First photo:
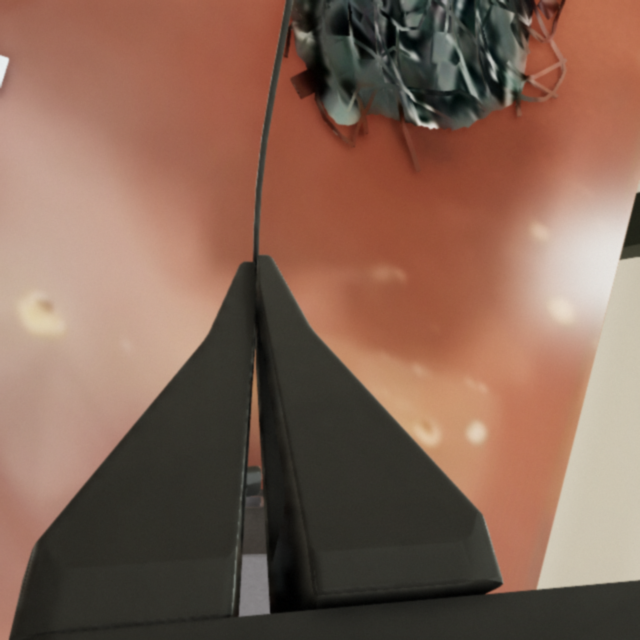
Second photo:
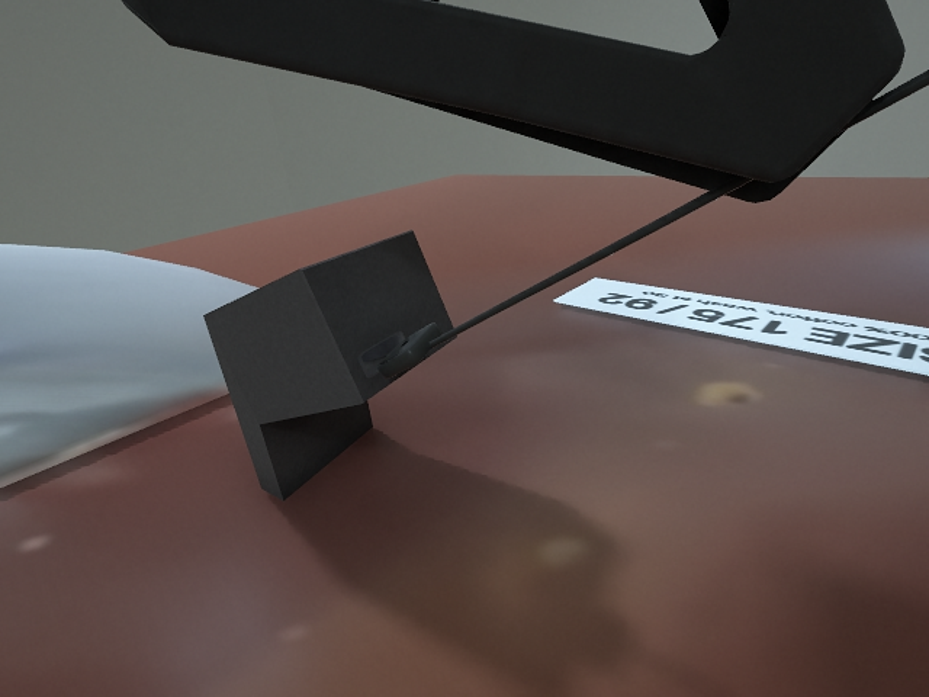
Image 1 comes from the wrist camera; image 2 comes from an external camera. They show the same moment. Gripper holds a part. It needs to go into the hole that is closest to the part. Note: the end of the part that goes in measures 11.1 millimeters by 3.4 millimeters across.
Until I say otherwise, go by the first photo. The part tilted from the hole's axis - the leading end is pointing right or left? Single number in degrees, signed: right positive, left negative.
-3
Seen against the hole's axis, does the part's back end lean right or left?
Right
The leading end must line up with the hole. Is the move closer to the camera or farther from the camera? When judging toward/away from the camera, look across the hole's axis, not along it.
Closer
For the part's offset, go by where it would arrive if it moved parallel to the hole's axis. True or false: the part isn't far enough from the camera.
False
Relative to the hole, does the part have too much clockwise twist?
No.
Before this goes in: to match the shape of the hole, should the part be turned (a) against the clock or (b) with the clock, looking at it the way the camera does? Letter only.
b
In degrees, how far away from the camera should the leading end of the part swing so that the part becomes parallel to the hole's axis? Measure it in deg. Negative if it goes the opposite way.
-10
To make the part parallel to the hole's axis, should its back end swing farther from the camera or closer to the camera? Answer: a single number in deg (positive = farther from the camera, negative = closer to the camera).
10
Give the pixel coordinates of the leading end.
(242, 494)
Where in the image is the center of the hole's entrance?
(241, 501)
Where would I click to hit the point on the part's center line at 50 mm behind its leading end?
(253, 366)
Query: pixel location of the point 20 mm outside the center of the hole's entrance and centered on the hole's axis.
(242, 448)
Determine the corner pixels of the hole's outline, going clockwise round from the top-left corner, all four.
(222, 497), (261, 496), (260, 506), (220, 507)
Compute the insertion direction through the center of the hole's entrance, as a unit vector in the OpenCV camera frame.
[-0.07, 0.94, 0.34]
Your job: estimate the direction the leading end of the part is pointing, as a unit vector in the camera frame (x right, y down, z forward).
[-0.14, 0.86, 0.49]
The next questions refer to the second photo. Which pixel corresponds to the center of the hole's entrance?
(385, 353)
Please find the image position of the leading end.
(392, 360)
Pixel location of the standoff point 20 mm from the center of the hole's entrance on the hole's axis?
(463, 332)
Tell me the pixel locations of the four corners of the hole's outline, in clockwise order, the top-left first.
(360, 355), (399, 332), (407, 352), (369, 376)
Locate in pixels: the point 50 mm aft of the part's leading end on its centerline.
(611, 242)
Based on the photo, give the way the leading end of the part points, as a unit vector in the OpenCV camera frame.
[-0.67, 0.33, 0.66]
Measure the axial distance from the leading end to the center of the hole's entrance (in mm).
1.5 mm
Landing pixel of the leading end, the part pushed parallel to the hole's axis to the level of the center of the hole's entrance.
(387, 361)
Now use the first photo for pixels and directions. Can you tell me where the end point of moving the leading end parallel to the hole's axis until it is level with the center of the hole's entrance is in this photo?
(242, 498)
